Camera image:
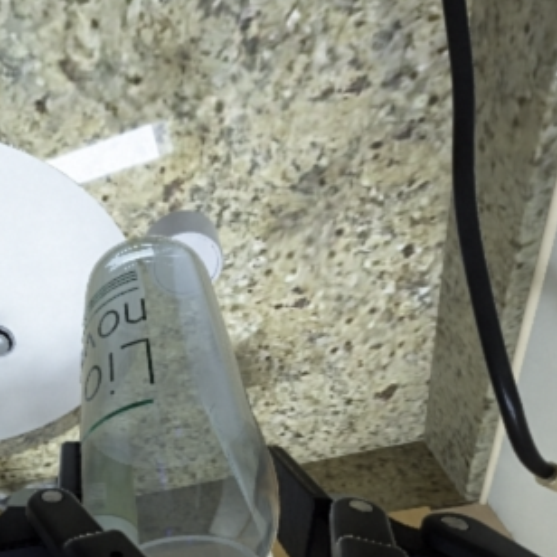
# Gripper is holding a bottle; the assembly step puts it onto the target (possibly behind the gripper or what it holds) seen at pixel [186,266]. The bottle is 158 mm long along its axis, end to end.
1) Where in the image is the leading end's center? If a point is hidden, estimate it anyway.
(146,287)
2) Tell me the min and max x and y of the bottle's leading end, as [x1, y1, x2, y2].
[87, 233, 207, 333]
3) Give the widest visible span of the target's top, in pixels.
75
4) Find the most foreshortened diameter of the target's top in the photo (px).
63
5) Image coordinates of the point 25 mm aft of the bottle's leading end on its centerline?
(151,322)
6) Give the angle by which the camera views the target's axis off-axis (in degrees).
29
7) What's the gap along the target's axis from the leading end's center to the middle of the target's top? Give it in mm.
5 mm
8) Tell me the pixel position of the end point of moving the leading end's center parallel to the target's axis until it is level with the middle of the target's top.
(145,282)
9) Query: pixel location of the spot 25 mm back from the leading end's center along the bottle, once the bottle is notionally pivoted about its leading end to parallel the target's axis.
(151,317)
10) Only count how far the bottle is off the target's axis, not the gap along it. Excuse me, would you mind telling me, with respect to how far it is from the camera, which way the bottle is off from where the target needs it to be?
Too far from the camera
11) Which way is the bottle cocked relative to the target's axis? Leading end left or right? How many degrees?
1° right
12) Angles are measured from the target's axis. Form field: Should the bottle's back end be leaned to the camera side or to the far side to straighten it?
The back end should be leaned 5° to the camera side.
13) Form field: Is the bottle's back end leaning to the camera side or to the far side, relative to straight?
The back end leans 5° to the far side.
